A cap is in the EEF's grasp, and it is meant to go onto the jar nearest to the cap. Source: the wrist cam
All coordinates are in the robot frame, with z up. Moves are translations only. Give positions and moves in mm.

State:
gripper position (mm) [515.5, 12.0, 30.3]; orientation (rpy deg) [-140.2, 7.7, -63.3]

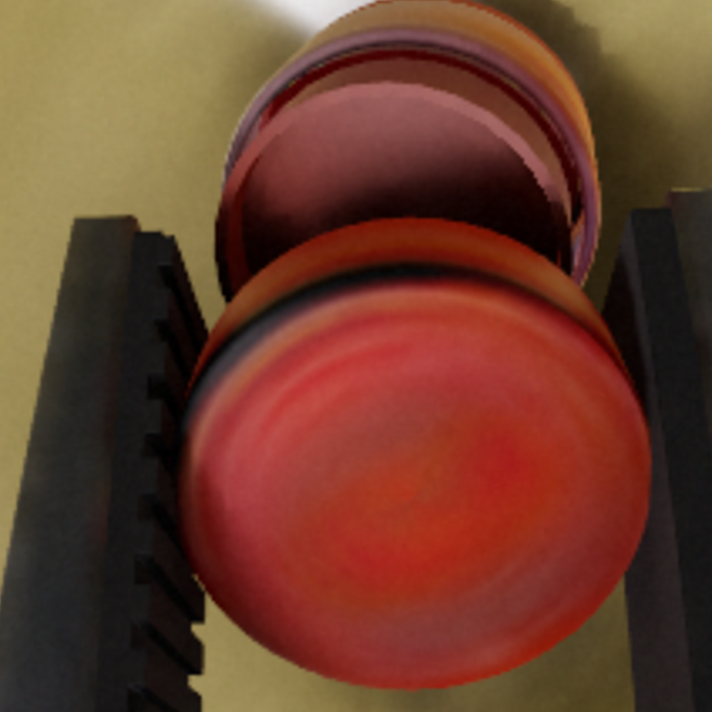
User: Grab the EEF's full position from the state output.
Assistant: [515.5, 12.0, 30.3]
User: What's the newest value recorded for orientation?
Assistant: [-140.2, 7.7, -63.3]
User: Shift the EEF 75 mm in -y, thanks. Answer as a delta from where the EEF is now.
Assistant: [0.0, -75.0, 0.0]
